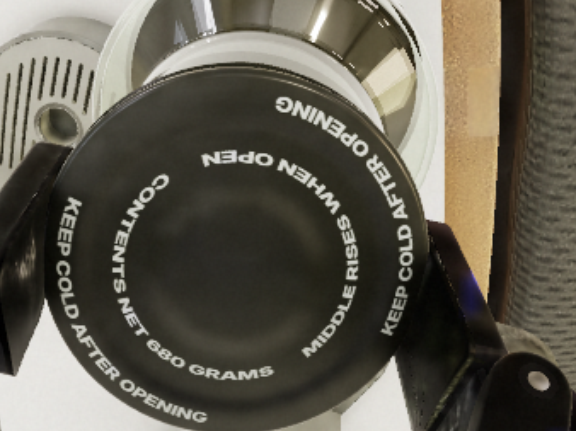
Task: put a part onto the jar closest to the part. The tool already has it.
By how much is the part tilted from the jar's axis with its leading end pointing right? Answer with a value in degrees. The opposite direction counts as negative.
-6
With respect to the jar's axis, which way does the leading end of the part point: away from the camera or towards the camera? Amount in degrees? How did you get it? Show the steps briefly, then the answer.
If it were straight, the part would be seen about 38° from end-on
It's seen about 20° from end-on
Its tail end leans 38 - 20 = 18° towards the camera, so its leading end points away from the camera
Answer: 18 degrees away
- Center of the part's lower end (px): (234, 254)
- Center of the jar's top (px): (245, 190)
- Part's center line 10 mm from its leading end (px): (236, 275)
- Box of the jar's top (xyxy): [108, 52, 390, 298]
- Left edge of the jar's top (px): (106, 157)
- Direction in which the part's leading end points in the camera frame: [-0.11, -0.29, 0.95]
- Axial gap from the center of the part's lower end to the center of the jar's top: 21.5 mm
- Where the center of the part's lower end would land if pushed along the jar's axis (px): (249, 192)
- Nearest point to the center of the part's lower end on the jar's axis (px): (230, 252)
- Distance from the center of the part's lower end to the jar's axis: 0.8 mm
